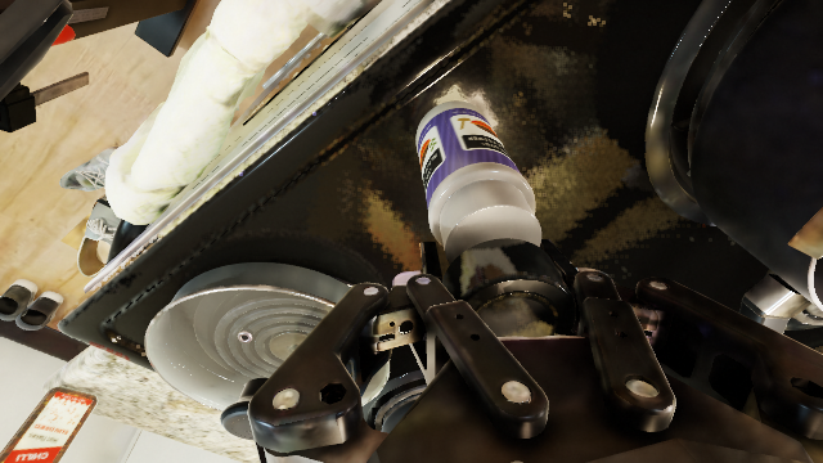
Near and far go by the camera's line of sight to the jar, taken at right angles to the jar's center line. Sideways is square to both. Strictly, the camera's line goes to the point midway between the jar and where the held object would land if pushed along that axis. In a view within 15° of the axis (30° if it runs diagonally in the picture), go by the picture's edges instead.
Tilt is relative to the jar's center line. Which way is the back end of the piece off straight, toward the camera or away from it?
Toward the camera, by 6°.
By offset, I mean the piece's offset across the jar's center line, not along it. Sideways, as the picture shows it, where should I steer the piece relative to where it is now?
Further right
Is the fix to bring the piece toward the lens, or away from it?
Toward the lens, 11.6 mm.
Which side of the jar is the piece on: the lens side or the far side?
the far side
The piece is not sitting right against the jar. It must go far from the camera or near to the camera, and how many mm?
Near to the camera, by 11.6 mm.
